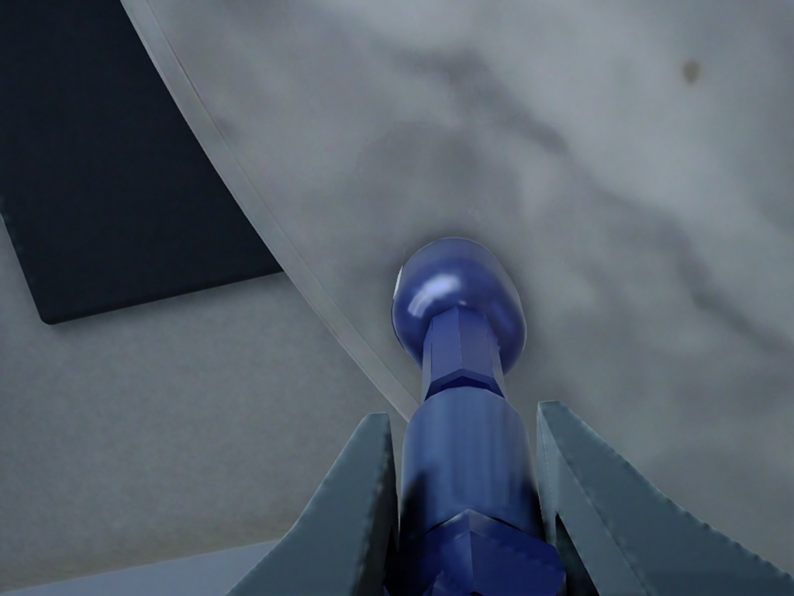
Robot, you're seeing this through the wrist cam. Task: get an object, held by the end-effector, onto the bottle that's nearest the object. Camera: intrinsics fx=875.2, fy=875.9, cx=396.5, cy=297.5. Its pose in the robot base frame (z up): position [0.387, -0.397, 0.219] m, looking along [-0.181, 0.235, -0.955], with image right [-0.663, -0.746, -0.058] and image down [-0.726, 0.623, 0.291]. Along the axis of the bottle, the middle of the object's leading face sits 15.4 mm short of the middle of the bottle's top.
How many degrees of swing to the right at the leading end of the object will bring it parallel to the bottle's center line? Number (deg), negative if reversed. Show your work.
Leading end at [465, 444]
30 mm back along its center line: [471, 537]
If it were straight, that would be at [469, 546]
The difference has a component of 2.5 px to the right
At about 7.6 px/mm, that's 2.5 / 7.6 = 0.3 mm
Its back end leans asin(0.3 / 30) = 1° that way, so its leading end points to the left
Final answer: +1

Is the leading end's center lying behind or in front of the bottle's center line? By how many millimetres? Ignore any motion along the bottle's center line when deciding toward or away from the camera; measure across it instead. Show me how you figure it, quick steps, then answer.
Leading end at [465, 444], bottle at [464, 409]
Gap along the axis ≈ 15.4 mm
Pushed straight on, it lands at [464, 406]
Its miss has a component of 2.7 px toward the viewer
Scale that way ≈ 5.07 px/mm
Offset = 2.7 / 5.07 = 0.5 mm
Final answer: 0.5 mm in front

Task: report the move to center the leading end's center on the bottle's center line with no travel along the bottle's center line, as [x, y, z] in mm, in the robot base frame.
[-0.4, 0.3, 0.0]

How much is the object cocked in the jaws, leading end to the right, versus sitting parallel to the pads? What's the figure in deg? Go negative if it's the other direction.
+2

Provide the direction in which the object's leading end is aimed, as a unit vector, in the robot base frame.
[-0.03, 0.04, -1.00]

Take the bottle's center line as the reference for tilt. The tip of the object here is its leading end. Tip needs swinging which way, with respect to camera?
Toward the camera.

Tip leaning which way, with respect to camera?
Away from the camera.

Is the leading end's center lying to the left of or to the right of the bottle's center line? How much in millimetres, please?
0.0 mm

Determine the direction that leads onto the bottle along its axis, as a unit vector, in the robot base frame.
[0.00, 0.00, -1.00]

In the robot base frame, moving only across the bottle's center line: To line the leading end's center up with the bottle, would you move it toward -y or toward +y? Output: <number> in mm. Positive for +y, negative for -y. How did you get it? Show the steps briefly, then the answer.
Move to the right ≈ 0.0 mm, along [-0.62, -0.78, 0.00]
Move away from the viewer ≈ 0.5 mm, along [-0.78, 0.62, 0.00]
y: 0.0 × -0.78 + 0.5 × 0.62 = 0.3 mm
Final answer: +0.3

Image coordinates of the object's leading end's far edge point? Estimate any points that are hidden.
[468, 501]

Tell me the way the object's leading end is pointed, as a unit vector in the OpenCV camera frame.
[0.05, -0.24, 0.97]

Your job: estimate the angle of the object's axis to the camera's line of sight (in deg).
24

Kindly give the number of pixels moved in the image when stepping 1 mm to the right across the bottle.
5.5

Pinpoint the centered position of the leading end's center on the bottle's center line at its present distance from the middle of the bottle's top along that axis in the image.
[466, 447]

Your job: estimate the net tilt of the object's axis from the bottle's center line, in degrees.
3
